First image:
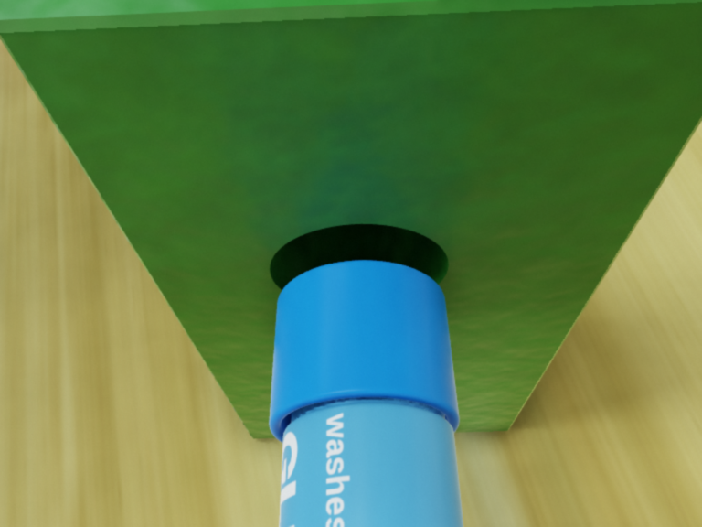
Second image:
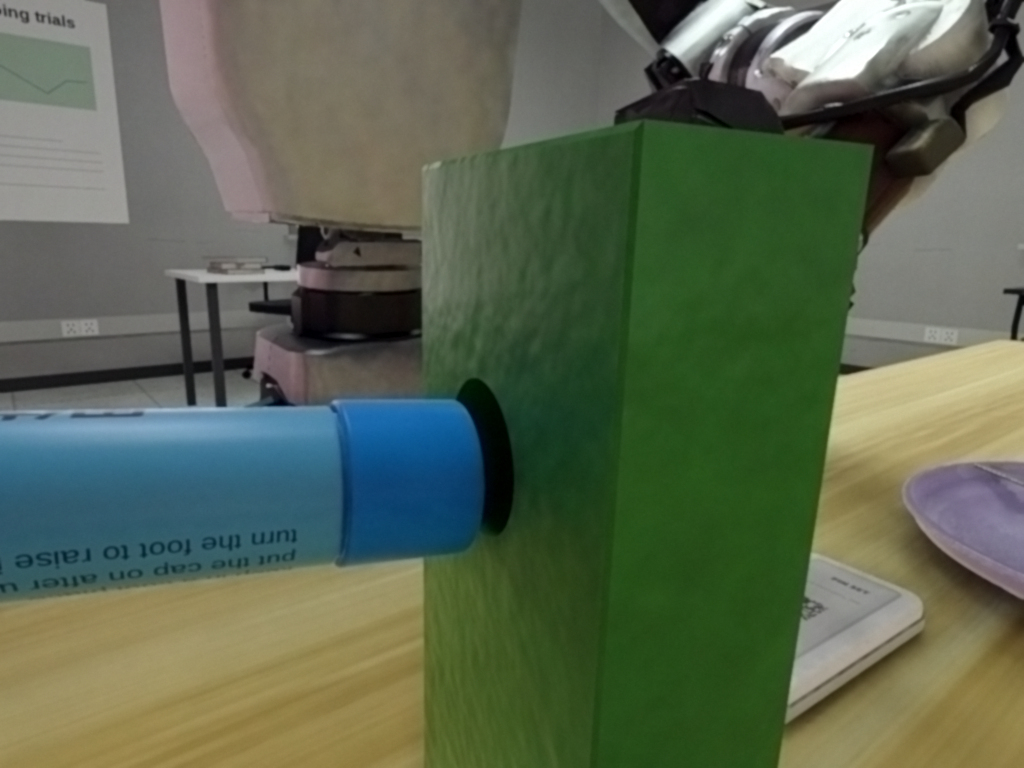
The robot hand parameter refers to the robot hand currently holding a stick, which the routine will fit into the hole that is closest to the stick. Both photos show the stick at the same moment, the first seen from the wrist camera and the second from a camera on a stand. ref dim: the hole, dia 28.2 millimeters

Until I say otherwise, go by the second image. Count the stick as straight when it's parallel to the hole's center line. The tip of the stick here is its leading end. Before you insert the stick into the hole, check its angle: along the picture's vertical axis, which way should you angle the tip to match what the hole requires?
Up
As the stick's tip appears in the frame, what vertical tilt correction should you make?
Tip tilted up
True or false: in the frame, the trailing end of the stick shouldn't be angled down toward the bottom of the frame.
False
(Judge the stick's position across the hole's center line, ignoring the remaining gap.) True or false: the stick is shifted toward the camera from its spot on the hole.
False
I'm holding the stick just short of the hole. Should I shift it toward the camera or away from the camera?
I should shift it toward the camera.
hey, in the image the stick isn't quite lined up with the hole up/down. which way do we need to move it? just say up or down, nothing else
up
